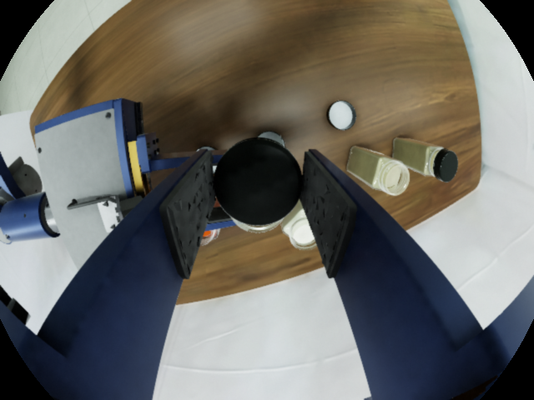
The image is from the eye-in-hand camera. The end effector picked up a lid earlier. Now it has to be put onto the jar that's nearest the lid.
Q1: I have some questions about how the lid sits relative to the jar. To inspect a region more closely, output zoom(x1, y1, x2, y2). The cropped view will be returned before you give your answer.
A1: zoom(170, 50, 370, 250)
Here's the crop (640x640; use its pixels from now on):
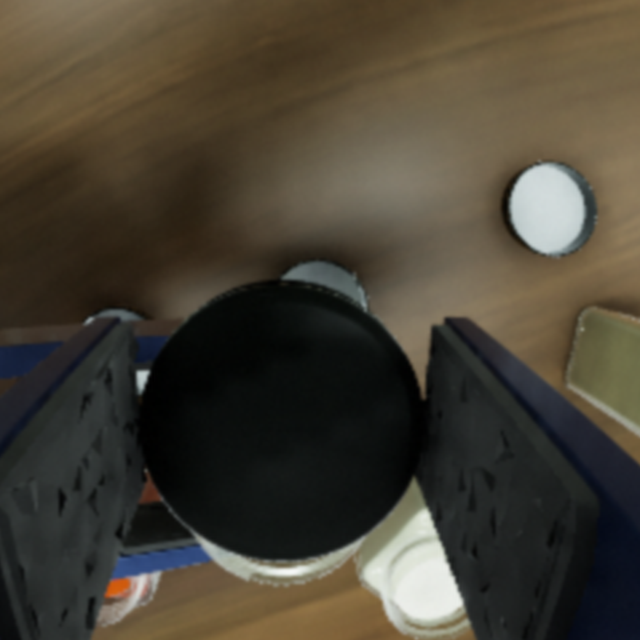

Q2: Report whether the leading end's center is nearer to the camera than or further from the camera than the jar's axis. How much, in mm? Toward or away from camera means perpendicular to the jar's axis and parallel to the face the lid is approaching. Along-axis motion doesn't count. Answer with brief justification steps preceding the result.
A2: Leading end at x=282, y=413, jar at x=279, y=508
Gap along the axis ≈ 16.0 mm
Pushed straight on, it lands at x=284, y=387
Its miss has a component of 120.7 px nearer to the camera
Scale that way ≈ 5.09 px/mm
Offset = 120.7 / 5.09 = 23.7 mm
Final answer: nearer, 23.7 mm

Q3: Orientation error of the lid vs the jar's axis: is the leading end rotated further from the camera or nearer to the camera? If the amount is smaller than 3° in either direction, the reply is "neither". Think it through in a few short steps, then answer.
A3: If it were straight, the lid would be seen about 17° from end-on
It's seen about 12° from end-on
Its back end leans 17 - 12 = 5° nearer to the camera, so its leading end points further from the camera
Final answer: further

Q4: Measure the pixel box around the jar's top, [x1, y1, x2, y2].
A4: [187, 419, 373, 587]

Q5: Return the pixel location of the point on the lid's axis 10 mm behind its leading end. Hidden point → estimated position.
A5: x=281, y=427

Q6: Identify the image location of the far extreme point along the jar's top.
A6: x=275, y=587

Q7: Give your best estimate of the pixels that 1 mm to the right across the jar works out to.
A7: 5.2
